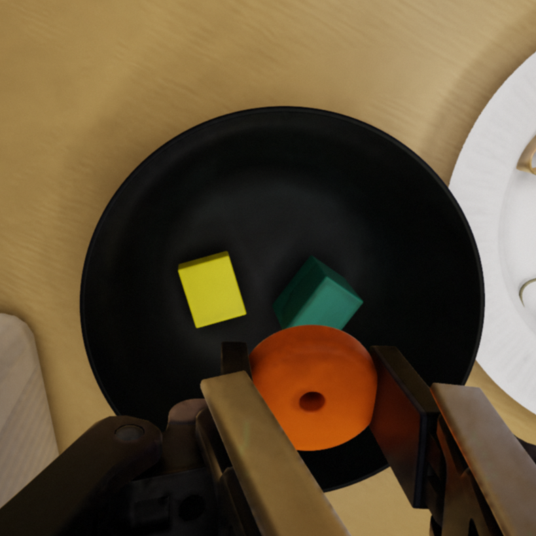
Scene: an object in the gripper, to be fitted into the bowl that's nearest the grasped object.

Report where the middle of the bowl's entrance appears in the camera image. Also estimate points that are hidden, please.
(281, 310)

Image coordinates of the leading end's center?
(306, 376)

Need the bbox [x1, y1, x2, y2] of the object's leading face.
[241, 322, 372, 425]

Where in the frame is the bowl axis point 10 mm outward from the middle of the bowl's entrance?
(283, 318)

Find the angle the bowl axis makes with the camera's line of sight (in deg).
20°

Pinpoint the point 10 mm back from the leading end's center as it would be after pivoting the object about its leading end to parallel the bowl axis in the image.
(312, 393)

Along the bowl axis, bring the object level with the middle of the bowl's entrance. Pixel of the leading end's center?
(274, 282)

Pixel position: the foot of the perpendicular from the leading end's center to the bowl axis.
(315, 418)

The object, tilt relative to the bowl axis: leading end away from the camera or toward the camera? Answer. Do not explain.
toward

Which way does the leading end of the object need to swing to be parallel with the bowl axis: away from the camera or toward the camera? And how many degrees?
away, 16°

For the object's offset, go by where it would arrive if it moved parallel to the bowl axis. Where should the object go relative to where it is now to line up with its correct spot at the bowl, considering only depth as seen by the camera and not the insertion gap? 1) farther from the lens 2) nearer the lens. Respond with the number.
1

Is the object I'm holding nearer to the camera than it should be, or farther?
It's nearer than it should be.
